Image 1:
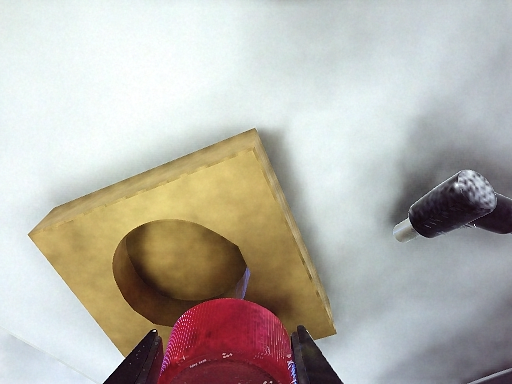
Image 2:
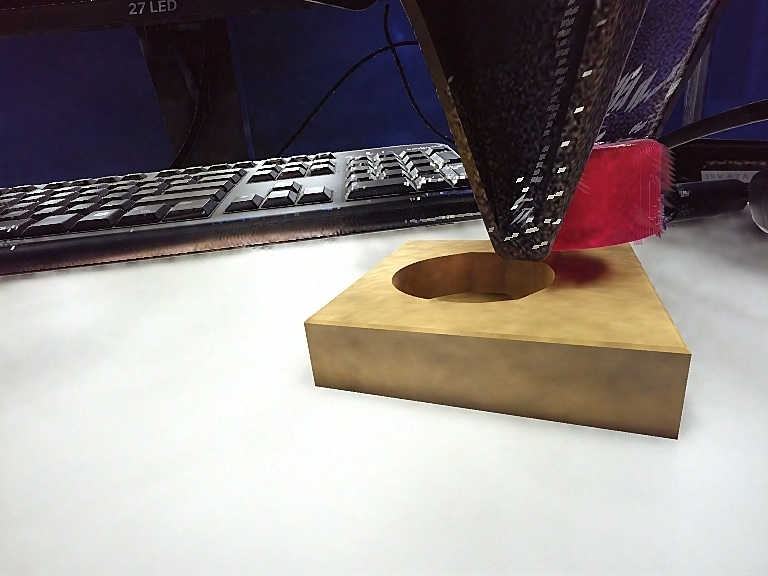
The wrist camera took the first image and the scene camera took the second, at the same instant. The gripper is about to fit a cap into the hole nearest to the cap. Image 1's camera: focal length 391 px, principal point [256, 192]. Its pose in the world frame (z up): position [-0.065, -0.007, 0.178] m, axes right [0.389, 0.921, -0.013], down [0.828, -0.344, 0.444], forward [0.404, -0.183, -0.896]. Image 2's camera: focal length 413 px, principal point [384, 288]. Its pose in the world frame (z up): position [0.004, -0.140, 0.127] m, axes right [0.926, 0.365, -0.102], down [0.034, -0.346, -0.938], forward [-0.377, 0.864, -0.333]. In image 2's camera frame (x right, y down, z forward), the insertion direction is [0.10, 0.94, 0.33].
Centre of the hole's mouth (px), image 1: [180, 278]
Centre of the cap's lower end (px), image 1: [232, 347]
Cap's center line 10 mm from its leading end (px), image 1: [230, 378]
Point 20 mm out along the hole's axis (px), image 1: [163, 338]
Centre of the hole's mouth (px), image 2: [471, 273]
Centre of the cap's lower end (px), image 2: [577, 237]
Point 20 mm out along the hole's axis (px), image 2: [468, 182]
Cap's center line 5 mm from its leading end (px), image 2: [576, 214]
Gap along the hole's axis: 7 mm
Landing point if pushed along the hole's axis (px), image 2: [575, 267]
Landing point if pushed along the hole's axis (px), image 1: [234, 329]
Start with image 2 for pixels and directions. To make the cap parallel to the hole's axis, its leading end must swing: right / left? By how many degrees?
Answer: Left, 3.9°
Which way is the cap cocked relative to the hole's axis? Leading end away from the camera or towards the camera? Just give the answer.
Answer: Towards
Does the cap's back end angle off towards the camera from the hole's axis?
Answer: No
